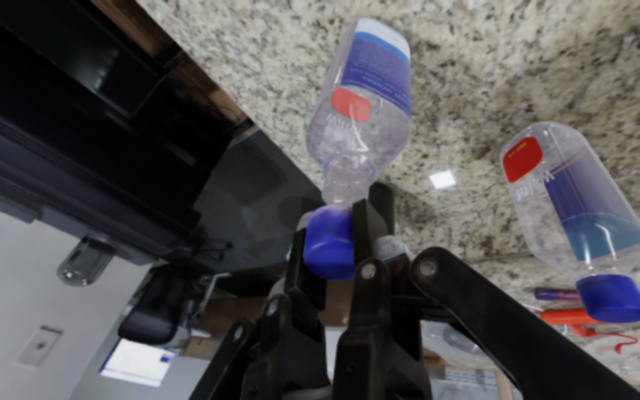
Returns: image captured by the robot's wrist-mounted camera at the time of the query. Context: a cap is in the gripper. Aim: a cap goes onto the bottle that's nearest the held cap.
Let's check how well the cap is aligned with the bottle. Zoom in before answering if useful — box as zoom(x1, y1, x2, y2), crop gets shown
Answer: zoom(250, 140, 420, 310)
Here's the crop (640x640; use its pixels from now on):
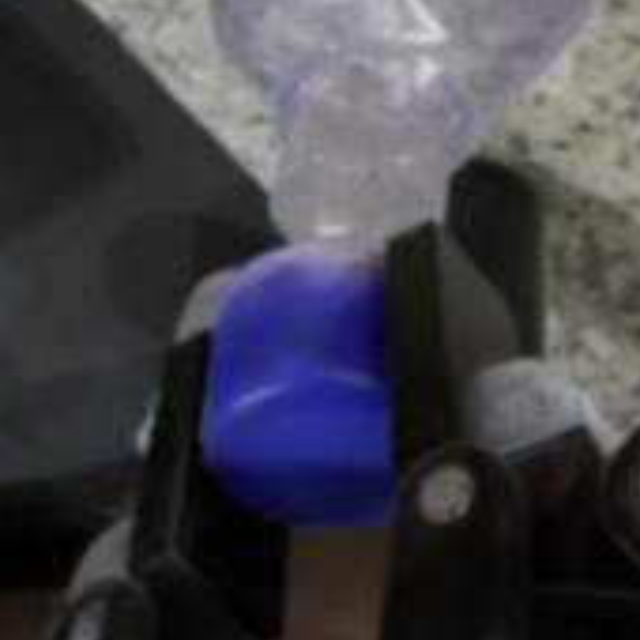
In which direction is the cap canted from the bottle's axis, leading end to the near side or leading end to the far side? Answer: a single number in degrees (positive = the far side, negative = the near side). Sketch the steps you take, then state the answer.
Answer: If it were straight, the cap would be seen about 58° from end-on
It's seen about 44° from end-on
Its tail end leans 58 - 44 = 14° to the near side, so its leading end points to the far side
So: 14
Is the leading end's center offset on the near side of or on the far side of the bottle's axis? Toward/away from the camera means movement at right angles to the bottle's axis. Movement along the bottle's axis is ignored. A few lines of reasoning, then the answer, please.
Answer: Leading end at (327, 326), bottle at (355, 216)
Gap along the axis ≈ 16.4 mm
Pushed straight on, it lands at (344, 234)
Its miss has a component of 19.2 px to the far side
Scale that way ≈ 4.29 px/mm
Offset = 19.2 / 4.29 = 4.5 mm
So: Far side
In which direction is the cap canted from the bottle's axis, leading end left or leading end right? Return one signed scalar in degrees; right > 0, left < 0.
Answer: -6
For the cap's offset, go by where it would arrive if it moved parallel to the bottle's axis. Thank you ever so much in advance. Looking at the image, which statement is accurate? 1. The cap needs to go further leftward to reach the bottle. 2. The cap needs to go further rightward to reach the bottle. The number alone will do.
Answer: 2
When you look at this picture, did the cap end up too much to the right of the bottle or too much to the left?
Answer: left
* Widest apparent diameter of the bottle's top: 177 px
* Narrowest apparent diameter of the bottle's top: 111 px
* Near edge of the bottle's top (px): (366, 157)
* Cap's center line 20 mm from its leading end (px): (324, 441)
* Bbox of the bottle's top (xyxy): [268, 155, 444, 269]
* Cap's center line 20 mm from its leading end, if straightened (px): (302, 460)
